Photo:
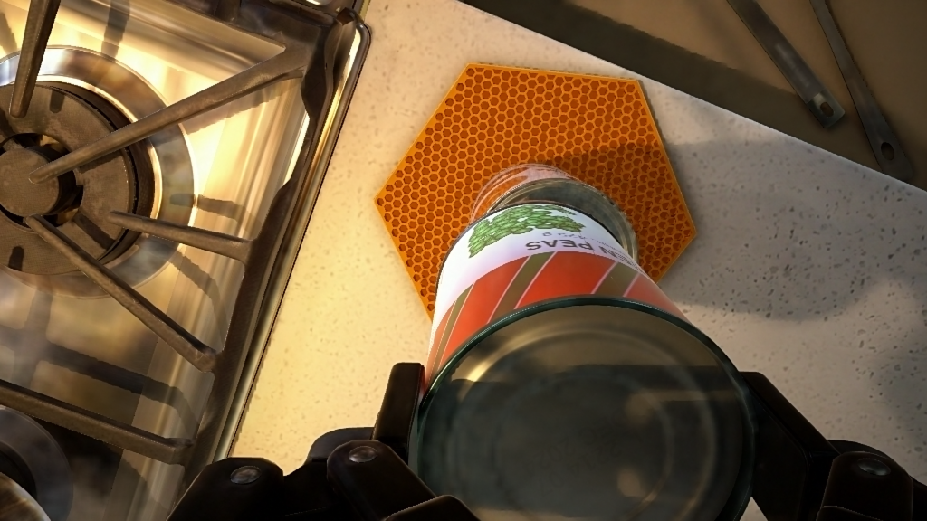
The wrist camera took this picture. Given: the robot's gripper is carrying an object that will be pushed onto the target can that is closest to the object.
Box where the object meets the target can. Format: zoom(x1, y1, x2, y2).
zoom(340, 90, 760, 510)
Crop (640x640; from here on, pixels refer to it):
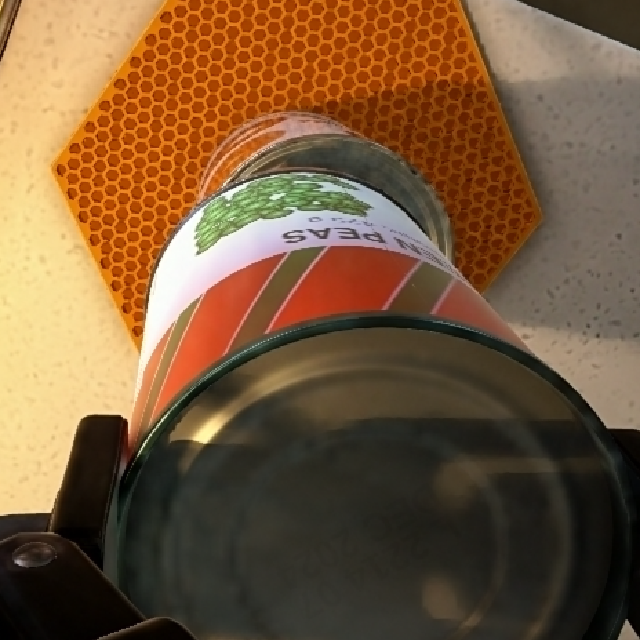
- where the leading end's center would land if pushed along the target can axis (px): (284, 282)
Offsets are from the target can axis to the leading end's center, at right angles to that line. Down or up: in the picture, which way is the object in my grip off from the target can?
down
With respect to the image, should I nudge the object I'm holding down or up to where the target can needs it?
up
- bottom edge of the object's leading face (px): (292, 454)
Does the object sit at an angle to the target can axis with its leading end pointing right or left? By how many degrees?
0°
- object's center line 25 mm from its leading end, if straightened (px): (306, 345)
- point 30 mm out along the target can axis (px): (338, 289)
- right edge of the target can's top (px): (456, 265)
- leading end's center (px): (296, 316)
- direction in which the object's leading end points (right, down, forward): [0.01, -0.26, 0.96]
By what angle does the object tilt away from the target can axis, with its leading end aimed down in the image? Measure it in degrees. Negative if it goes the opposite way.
-4
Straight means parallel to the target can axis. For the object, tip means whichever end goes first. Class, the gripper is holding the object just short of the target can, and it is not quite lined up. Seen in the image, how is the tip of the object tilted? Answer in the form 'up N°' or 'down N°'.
up 4°
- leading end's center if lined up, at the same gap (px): (342, 295)
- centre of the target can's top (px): (324, 264)
